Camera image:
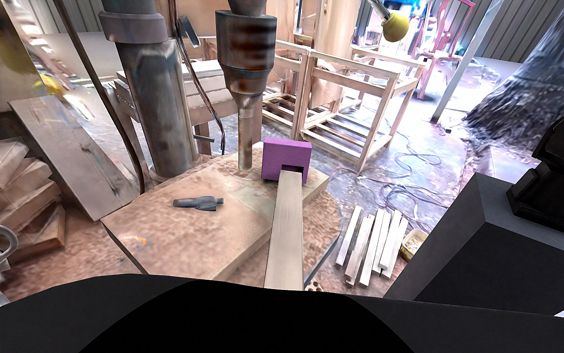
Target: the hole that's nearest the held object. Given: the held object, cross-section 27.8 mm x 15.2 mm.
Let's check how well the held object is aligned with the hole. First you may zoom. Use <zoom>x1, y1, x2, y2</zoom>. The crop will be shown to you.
<zoom>230, 130, 330, 230</zoom>
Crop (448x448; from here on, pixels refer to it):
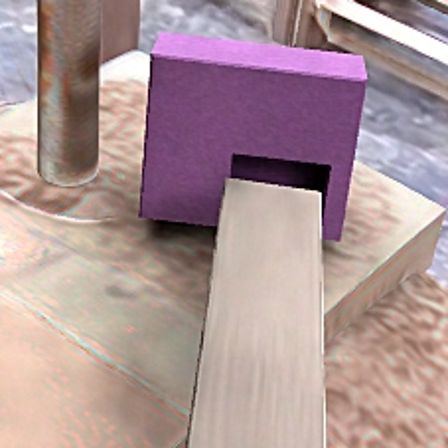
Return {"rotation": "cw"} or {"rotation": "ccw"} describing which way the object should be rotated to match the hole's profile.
{"rotation": "ccw"}
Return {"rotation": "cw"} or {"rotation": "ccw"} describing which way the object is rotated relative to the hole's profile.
{"rotation": "cw"}
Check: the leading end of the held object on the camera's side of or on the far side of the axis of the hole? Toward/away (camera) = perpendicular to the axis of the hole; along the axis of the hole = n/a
Camera's side
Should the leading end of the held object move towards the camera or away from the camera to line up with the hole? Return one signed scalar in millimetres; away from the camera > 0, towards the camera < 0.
3
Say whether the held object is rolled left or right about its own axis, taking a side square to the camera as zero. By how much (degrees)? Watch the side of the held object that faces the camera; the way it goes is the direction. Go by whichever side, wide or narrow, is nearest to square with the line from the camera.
Right, 6 degrees
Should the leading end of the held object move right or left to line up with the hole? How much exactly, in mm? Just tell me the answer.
Right, 2 mm
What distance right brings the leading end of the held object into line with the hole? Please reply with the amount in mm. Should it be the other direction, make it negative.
2
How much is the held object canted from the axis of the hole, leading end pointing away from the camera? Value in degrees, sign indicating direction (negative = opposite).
-6
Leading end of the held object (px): (269, 206)
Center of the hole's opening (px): (278, 186)
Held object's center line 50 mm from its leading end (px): (262, 310)
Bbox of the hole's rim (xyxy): [225, 153, 331, 218]
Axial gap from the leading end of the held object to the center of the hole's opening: 21 mm
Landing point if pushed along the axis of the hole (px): (270, 177)
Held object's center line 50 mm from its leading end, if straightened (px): (264, 292)
